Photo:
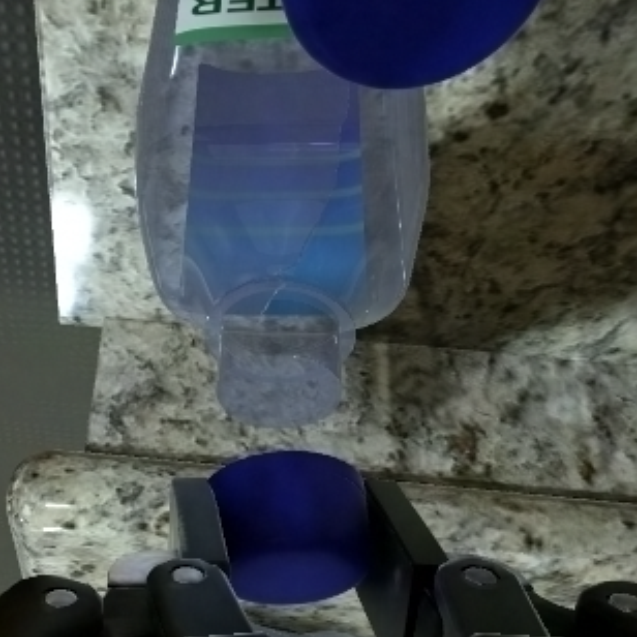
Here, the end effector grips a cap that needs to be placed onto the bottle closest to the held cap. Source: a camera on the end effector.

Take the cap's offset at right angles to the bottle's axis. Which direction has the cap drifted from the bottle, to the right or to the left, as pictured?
It has drifted to the right.
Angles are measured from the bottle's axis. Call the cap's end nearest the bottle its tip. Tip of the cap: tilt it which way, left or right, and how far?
5° to the right
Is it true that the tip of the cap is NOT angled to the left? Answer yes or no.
no
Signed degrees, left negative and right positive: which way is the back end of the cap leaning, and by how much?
+5°
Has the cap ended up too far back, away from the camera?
Yes
